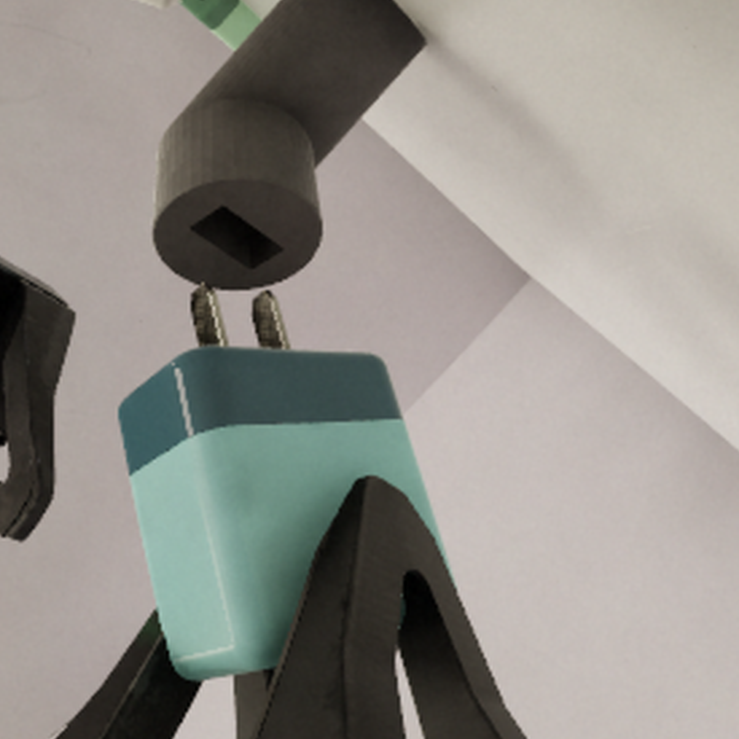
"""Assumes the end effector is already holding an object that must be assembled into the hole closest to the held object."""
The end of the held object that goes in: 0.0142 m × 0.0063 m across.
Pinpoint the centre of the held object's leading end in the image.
[231, 291]

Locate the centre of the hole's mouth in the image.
[237, 239]

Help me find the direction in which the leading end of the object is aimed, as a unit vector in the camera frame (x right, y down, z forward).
[-0.25, -0.83, 0.50]

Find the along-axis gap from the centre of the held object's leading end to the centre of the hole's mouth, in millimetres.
9.7 mm

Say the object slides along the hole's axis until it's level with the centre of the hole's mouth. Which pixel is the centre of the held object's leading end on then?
[230, 248]

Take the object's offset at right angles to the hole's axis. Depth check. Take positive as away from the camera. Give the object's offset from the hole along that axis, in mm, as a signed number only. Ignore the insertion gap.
+2.5

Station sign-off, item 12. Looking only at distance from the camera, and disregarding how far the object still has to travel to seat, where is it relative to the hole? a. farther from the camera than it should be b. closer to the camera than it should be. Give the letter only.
a

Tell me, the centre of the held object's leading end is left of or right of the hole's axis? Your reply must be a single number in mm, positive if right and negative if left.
-1.4

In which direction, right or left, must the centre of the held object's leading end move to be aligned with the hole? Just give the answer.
right

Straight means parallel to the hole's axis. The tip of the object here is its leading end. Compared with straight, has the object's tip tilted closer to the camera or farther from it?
Closer to the camera.

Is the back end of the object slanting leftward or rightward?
It slants rightward.

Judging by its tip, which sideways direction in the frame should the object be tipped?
Right

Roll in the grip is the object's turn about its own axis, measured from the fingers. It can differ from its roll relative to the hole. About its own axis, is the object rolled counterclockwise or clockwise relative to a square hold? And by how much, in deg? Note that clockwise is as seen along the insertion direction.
counterclockwise, 13°

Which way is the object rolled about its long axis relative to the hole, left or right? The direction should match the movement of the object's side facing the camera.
left

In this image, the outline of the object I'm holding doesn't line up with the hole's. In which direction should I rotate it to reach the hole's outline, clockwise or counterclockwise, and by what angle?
Clockwise, 14°.

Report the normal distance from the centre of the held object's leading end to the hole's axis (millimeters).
2.8 mm
